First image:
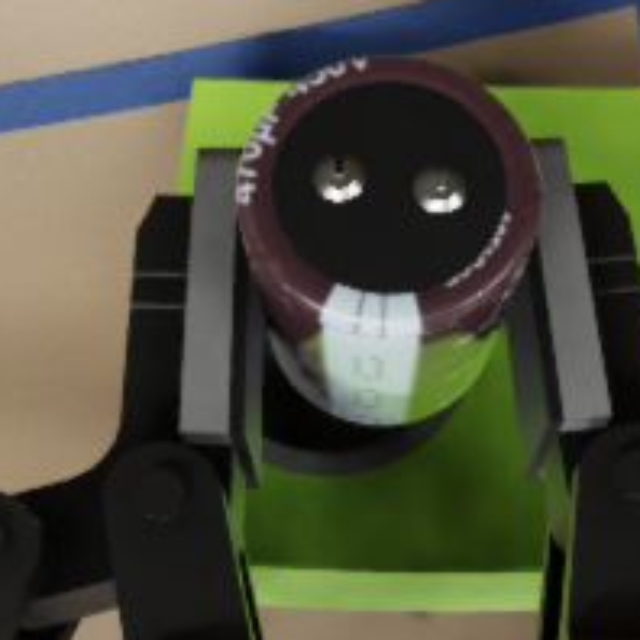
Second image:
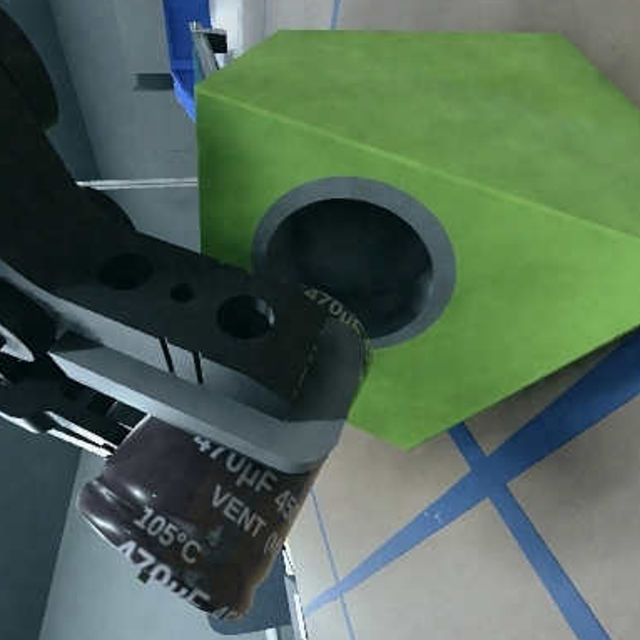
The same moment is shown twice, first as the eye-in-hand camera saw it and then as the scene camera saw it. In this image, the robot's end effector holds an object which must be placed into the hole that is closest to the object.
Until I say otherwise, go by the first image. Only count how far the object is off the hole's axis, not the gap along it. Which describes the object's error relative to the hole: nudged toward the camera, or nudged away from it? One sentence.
It's nudged toward the camera.
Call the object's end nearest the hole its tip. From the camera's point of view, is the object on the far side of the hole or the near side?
The near side
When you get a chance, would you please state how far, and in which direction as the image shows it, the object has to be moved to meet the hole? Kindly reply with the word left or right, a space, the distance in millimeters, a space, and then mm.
left 7.6 mm
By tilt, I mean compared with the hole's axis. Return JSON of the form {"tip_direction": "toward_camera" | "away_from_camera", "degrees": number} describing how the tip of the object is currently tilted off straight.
{"tip_direction": "away_from_camera", "degrees": 7}
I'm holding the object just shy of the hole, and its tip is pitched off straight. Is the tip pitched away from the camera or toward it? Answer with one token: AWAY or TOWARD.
AWAY
